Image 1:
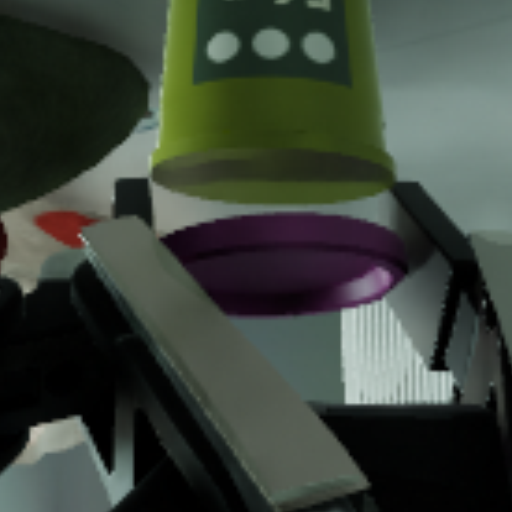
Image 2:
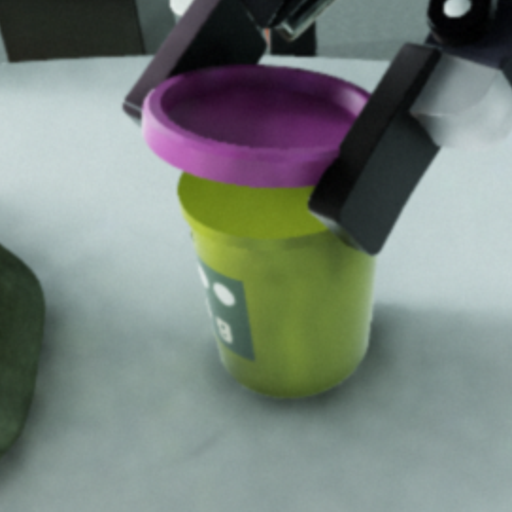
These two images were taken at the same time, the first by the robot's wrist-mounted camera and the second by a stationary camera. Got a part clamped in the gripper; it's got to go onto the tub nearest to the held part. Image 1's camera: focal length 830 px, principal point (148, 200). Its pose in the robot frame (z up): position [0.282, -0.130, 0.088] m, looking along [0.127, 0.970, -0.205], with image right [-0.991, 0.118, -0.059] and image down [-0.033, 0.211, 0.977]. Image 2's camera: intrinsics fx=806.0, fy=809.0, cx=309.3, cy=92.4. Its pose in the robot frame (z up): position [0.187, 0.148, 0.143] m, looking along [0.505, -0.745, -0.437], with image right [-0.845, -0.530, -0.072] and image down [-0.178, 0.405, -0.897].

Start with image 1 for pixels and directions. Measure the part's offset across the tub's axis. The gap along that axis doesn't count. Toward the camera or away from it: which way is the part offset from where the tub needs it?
Away
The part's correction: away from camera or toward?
Toward the camera.
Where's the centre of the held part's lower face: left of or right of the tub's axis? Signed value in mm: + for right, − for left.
1
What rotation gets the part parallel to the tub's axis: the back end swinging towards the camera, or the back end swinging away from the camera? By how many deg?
away, 9°
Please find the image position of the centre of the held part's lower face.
(271, 257)
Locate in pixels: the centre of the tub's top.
(270, 180)
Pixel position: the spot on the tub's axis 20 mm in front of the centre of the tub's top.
(266, 284)
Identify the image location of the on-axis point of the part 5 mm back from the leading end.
(273, 281)
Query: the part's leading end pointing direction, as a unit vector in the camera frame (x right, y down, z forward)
[0.00, -0.93, 0.37]
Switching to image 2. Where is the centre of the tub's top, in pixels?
(283, 174)
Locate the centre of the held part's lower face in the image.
(265, 131)
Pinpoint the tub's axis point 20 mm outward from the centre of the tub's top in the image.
(275, 93)
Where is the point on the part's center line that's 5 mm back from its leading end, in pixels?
(267, 109)
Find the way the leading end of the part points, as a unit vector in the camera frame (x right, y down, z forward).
[-0.08, 0.93, 0.35]
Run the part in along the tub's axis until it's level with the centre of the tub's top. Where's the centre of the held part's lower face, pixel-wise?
(271, 188)
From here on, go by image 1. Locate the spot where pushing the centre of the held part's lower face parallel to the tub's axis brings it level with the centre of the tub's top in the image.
(273, 187)
